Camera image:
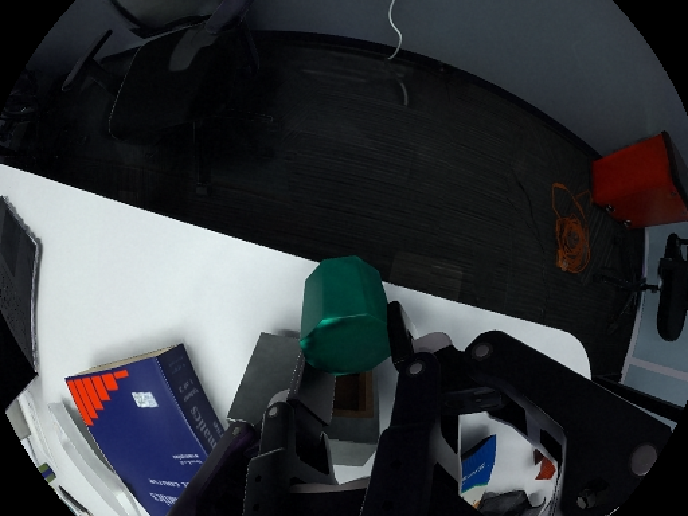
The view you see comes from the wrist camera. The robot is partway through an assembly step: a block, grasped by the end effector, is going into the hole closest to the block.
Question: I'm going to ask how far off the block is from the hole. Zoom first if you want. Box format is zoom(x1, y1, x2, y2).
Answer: zoom(190, 230, 430, 470)
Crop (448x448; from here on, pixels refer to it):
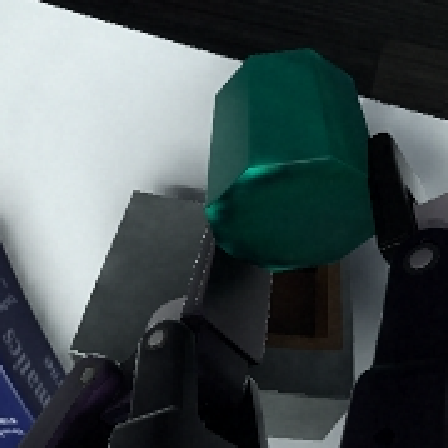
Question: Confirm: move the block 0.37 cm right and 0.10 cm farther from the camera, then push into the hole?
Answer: Not yet. That move goes the wrong way. Tilt the block's tail end 12.8 deg right and 7.4 deg farther from the camera, pivoting on its leading end. Roll it 7.1 deg clockwise, as seen from its tail end. Move the block 0.37 cm left and 0.10 cm farther from the camera. Then slide it straight in.
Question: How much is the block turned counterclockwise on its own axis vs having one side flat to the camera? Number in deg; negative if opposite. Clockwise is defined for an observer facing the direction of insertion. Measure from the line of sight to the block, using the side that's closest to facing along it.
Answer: -1.7
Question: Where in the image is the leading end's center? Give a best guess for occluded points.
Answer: (296, 206)
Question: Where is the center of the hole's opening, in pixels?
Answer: (268, 278)
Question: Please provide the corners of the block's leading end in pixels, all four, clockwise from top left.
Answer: (261, 158), (322, 151), (341, 264), (265, 273)
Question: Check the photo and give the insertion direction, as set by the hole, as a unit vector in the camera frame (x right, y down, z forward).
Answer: [-0.14, 0.87, 0.47]
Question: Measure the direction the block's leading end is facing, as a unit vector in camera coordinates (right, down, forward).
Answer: [0.10, 0.83, 0.55]
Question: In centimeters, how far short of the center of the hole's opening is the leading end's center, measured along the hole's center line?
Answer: 3.78 cm
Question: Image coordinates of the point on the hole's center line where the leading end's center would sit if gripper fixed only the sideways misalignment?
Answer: (284, 201)
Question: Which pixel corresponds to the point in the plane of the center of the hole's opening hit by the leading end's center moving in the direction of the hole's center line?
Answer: (278, 283)
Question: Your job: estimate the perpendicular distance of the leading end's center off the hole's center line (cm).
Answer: 0.38
